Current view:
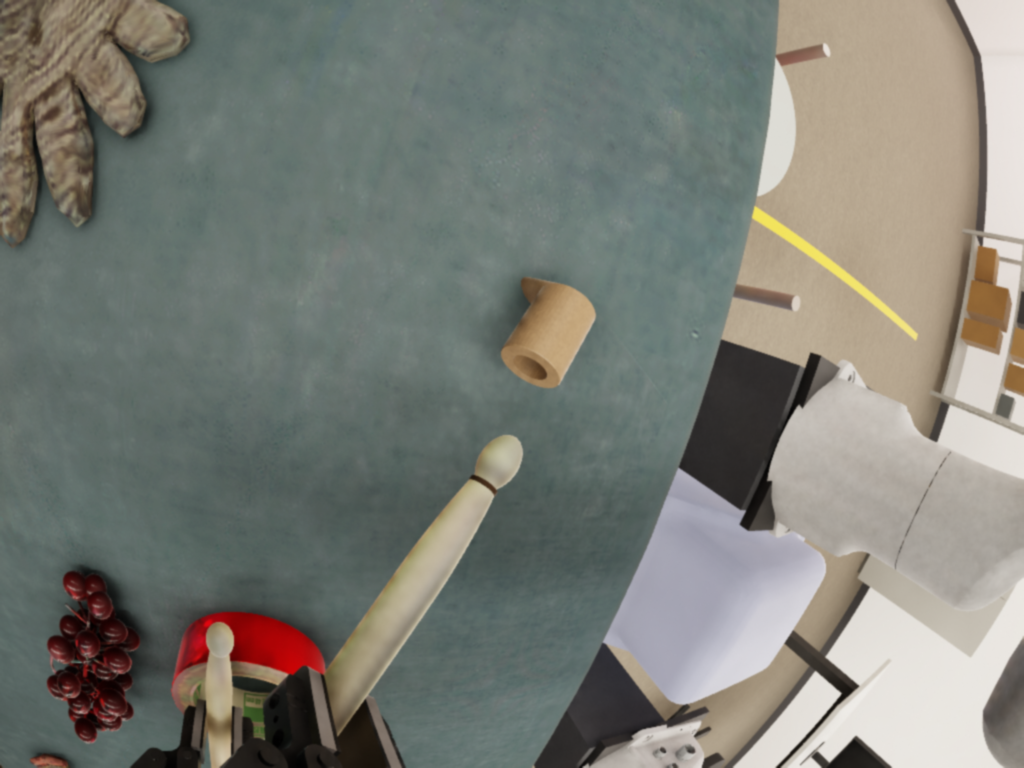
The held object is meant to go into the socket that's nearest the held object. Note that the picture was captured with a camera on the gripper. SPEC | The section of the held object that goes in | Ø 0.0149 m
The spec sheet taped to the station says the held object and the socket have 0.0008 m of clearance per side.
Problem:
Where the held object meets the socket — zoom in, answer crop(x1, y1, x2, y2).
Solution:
crop(390, 290, 690, 590)
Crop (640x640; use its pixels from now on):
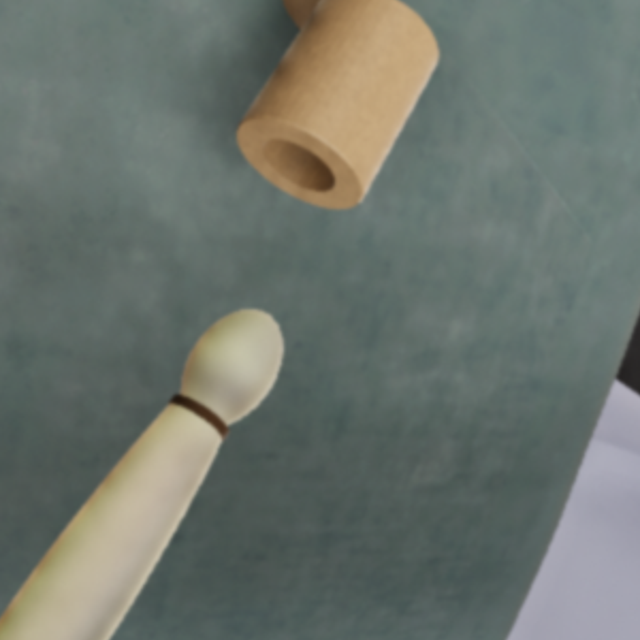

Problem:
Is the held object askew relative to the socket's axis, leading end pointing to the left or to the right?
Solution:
right

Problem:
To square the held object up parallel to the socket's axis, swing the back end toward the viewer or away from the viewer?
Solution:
away

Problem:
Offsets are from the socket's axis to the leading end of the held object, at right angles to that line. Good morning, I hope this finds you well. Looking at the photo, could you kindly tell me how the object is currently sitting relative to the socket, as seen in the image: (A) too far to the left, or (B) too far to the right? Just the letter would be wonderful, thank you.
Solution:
B

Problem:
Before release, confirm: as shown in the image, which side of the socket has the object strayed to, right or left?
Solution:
Right

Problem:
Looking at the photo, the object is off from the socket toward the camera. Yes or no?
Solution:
Yes
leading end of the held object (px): [266, 315]
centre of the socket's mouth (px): [298, 165]
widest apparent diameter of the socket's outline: 82 px
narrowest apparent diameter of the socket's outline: 36 px
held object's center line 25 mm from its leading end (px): [190, 430]
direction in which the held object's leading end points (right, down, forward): [0.52, -0.73, 0.44]
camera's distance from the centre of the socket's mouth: 19.5 cm
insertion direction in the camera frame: [0.48, -0.78, 0.39]
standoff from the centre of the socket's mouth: 3.35 cm
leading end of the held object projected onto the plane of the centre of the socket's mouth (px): [350, 169]
